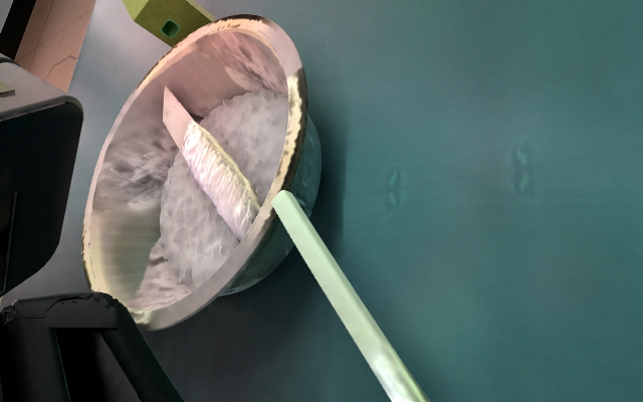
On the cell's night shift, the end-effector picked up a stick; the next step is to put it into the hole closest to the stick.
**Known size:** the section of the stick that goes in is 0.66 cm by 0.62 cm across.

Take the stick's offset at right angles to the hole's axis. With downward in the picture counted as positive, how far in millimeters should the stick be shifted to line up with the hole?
+5.7 mm
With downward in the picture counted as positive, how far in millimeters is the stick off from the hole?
-5.7 mm
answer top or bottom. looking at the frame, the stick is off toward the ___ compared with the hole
top
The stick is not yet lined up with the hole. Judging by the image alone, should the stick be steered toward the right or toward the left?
Toward the right
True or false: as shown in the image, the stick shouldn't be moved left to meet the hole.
True
